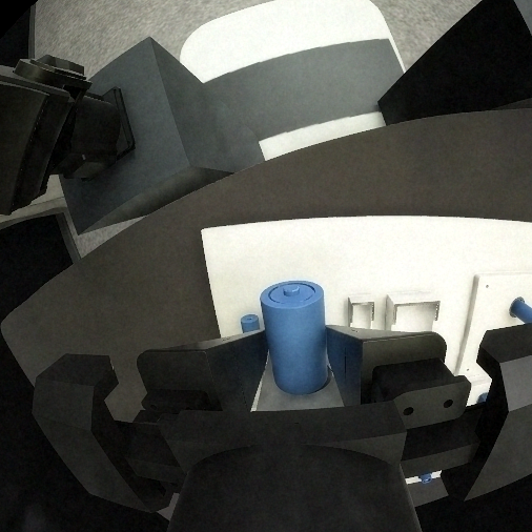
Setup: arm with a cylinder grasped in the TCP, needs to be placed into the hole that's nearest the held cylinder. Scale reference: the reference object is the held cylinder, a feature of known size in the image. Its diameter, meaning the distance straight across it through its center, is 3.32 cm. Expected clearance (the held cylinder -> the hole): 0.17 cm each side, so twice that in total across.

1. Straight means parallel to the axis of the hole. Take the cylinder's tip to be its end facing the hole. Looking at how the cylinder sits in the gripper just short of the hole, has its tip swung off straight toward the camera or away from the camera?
Its tip has swung 4° away from the camera.
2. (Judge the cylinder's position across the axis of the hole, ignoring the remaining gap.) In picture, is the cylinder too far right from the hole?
No
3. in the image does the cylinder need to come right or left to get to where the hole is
right
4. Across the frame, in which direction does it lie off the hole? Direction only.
left
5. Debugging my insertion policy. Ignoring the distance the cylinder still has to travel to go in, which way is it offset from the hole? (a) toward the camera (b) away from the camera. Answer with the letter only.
a
